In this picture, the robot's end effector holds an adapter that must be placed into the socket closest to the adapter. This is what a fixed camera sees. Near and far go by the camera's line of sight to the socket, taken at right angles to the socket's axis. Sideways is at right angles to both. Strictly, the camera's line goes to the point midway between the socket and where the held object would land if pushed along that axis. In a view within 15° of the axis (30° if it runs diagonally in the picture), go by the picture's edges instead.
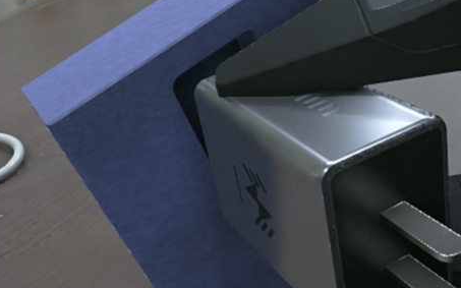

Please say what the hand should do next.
Roll the adapter 12 deg counterclockwise, as seen from its tail end. Shift the adapter 3 mm up in the image and 3 mm farther from the camera. Then push it straight in.

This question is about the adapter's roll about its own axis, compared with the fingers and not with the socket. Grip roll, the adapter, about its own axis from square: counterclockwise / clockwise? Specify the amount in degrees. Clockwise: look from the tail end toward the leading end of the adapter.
5 deg clockwise
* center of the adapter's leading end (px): (253, 137)
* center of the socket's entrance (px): (242, 117)
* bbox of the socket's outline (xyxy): [168, 24, 307, 202]
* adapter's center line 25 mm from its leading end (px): (310, 177)
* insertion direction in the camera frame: [-0.35, -0.33, 0.88]
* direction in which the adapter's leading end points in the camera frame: [-0.34, -0.35, 0.87]

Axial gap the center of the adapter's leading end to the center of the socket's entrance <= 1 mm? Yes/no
no
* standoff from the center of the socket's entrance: 13 mm
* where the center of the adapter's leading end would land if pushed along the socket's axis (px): (230, 122)
